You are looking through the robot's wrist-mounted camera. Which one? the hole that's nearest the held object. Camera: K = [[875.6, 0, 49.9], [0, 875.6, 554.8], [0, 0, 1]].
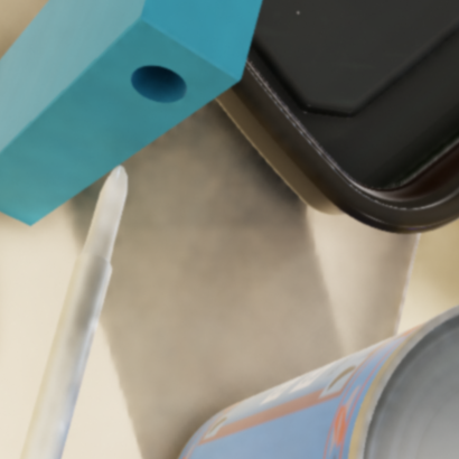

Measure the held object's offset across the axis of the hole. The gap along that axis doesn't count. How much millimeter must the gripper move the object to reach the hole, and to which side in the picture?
3.0 mm to the right

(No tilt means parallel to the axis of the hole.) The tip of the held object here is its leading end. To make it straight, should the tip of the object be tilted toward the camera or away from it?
The tip should be tilted 8° toward the camera.

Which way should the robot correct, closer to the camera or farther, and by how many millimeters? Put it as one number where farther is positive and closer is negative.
+3.2 mm

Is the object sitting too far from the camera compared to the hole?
No

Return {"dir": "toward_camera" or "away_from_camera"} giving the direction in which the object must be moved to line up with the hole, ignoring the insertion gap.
{"dir": "away_from_camera"}
